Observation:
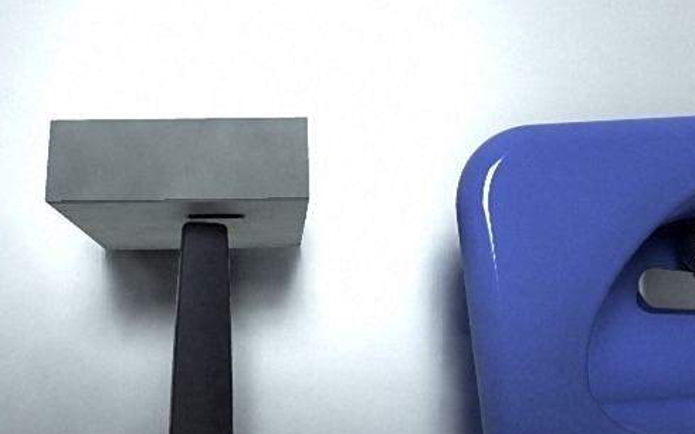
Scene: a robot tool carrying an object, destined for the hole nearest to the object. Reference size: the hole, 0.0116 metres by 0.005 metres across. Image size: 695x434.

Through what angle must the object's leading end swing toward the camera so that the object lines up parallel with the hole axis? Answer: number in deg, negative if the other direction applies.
4
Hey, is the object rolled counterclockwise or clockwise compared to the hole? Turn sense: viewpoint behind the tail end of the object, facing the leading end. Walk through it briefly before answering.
Across its leading end, its midline runs from [182, 220] to [226, 223]
Matched to the hole, that would run from [182, 222] to [227, 222]
So it's rolled about 16° clockwise
Answer: clockwise
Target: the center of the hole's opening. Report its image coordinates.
[215, 216]
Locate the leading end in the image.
[205, 222]
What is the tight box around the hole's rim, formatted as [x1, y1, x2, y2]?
[188, 213, 242, 218]
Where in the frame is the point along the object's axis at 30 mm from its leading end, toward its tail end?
[202, 365]
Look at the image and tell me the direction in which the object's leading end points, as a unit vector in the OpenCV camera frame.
[-0.02, -0.94, 0.35]
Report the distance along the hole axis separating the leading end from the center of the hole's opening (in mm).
1.4 mm
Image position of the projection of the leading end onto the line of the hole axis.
[215, 222]
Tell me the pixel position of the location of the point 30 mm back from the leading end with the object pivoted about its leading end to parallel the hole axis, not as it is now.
[203, 366]
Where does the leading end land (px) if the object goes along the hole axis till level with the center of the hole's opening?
[205, 216]
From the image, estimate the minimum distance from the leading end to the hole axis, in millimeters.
2.2 mm
